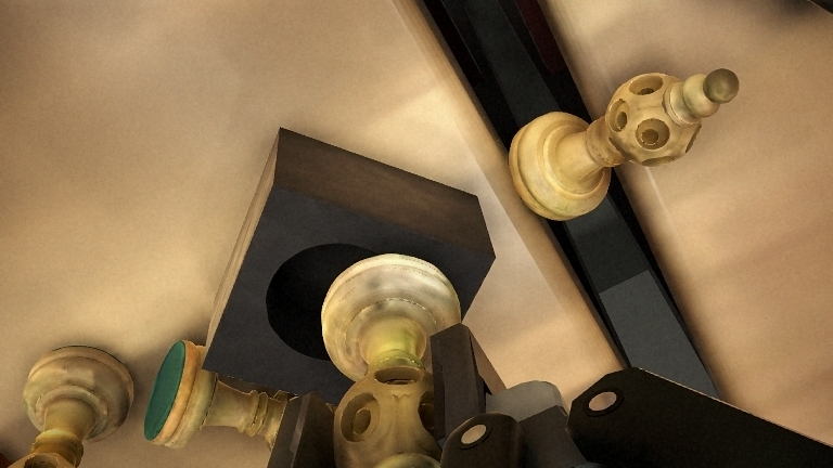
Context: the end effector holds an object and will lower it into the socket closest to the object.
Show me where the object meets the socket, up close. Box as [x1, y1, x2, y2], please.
[310, 88, 690, 468]
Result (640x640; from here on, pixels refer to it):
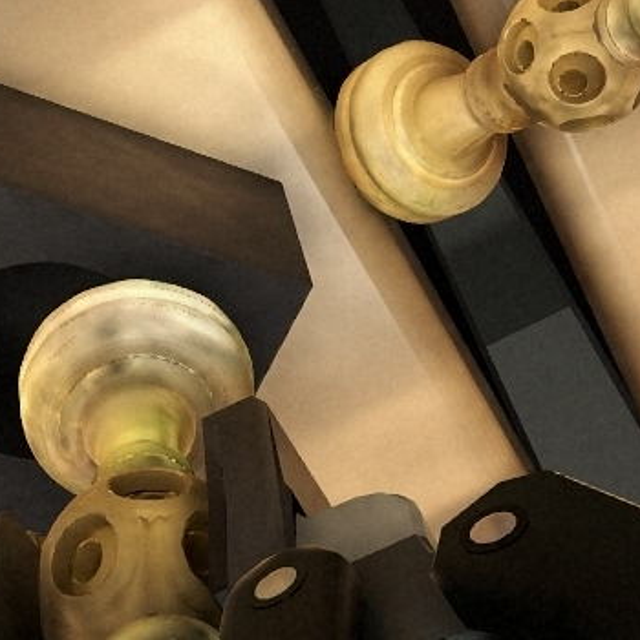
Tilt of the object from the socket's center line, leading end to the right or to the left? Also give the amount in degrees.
1° right
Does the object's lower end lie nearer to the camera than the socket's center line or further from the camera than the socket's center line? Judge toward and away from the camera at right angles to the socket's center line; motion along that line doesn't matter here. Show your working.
Leading end at (137, 380), socket at (45, 364)
Gap along the axis ≈ 12.2 mm
Pushed straight in, it lands at (132, 330)
Its miss has a component of 28.3 px nearer to the camera
Scale that way ≈ 5.99 px/mm
Offset = 28.3 / 5.99 = 4.7 mm
Answer: Nearer
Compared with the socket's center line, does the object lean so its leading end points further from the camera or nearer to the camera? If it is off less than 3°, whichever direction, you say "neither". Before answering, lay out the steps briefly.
If it were straight, the object would be seen about 34° from end-on
It's seen about 30° from end-on
Its tail end leans 34 - 30 = 4° nearer to the camera, so its leading end points further from the camera
Answer: Further
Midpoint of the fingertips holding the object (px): (155, 533)
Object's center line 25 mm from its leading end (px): (143, 485)
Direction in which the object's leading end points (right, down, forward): [-0.06, -0.42, 0.91]
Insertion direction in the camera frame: [-0.08, -0.49, 0.87]
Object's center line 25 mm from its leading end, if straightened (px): (149, 498)
